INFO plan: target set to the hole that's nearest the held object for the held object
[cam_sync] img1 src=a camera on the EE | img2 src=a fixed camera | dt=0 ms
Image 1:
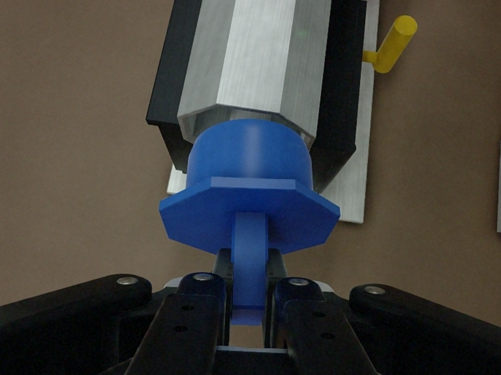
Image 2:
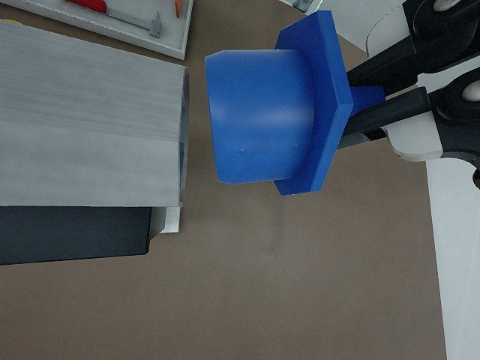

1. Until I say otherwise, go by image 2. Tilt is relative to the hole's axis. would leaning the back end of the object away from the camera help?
yes

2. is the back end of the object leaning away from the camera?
no

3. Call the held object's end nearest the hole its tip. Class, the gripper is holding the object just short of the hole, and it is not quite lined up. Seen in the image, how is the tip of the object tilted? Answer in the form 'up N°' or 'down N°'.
down 11.5°

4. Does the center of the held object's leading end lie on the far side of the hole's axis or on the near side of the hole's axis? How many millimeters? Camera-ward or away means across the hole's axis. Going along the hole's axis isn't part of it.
Near side, 9.8 mm

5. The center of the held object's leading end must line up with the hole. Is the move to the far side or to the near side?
Far side
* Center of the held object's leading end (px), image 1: [250, 152]
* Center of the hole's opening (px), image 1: [245, 138]
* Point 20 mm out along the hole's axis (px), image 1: [238, 181]
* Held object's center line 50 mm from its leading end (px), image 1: [247, 273]
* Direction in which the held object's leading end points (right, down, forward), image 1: [0.01, -0.88, 0.47]
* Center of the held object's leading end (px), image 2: [213, 127]
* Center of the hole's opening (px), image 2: [185, 143]
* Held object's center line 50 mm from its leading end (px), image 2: [325, 120]
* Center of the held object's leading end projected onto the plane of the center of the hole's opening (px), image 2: [185, 122]
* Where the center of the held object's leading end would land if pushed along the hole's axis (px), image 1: [254, 128]
